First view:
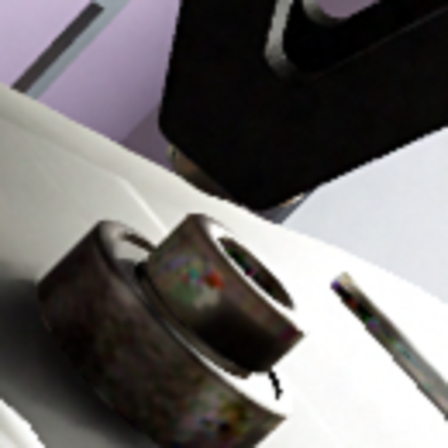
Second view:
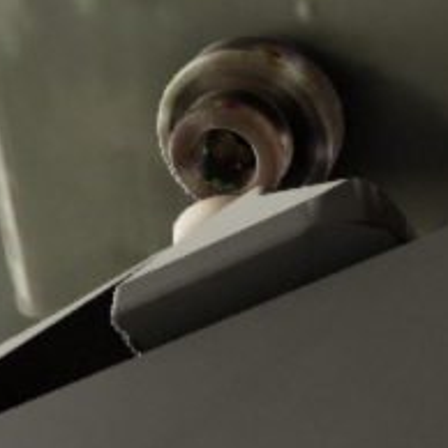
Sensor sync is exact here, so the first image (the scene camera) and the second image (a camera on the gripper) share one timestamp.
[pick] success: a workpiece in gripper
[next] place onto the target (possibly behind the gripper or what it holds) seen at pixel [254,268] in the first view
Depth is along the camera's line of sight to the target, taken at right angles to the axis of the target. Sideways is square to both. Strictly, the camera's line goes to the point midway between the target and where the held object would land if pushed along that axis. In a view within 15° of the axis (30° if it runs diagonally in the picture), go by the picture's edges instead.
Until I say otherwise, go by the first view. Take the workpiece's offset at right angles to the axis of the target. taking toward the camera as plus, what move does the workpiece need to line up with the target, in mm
+2.9 mm
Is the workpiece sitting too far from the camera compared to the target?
Yes
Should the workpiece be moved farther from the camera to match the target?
No
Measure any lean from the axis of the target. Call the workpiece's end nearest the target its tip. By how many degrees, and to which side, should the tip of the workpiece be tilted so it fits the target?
24° to the left
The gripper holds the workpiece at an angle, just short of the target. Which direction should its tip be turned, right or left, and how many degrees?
Left, 24 degrees
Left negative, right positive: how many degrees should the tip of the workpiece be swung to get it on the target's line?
-24°
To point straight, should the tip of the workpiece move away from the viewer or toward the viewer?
toward
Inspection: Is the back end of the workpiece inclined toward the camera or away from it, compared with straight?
The back end is inclined 17° toward the camera.
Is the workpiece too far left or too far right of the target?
left
